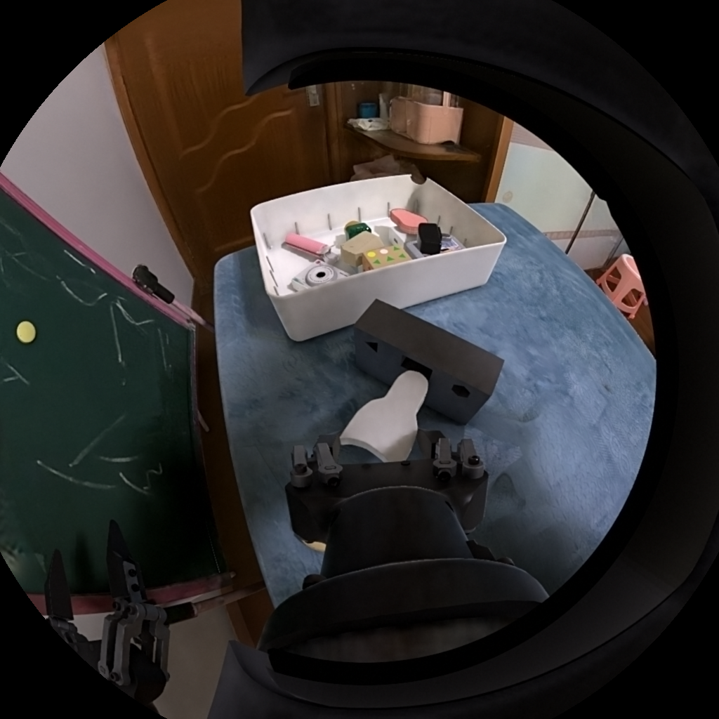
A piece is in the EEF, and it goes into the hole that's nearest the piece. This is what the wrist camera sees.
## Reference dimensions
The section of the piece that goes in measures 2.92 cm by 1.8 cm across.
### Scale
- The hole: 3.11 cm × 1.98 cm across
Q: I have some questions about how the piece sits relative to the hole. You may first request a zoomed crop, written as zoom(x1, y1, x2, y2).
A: zoom(300, 310, 480, 490)
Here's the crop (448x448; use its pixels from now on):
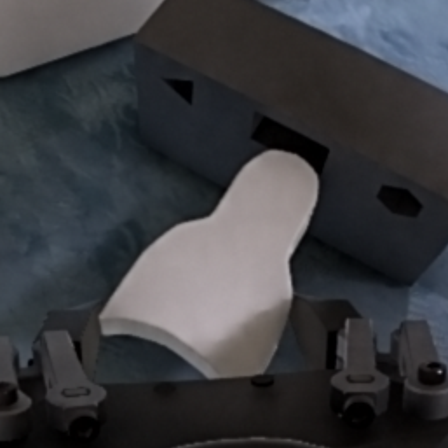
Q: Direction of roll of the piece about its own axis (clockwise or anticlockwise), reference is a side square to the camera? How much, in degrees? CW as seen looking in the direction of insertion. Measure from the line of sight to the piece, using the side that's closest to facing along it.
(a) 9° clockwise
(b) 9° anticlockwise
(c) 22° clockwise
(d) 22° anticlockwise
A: b
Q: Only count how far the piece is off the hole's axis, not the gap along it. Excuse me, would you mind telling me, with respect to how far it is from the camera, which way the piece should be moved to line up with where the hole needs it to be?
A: Nearer the camera
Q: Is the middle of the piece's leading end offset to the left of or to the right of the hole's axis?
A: right
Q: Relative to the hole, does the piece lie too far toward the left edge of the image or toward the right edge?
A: It lies too far toward the right edge.
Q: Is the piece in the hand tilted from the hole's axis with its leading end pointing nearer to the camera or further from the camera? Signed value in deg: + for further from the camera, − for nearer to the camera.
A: 1
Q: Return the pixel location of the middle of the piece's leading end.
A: [294, 166]
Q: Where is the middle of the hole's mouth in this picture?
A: [288, 143]
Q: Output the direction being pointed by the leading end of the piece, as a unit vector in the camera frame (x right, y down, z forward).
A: [0.55, -0.70, 0.45]
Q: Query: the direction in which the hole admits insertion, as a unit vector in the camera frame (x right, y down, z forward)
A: [0.55, -0.72, 0.43]
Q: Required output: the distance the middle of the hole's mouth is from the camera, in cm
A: 26.0 cm
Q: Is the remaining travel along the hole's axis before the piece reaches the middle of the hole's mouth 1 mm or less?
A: no
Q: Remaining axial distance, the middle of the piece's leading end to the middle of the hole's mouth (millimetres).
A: 5.8 mm
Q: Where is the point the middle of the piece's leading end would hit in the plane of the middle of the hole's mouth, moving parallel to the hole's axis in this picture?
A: [301, 155]
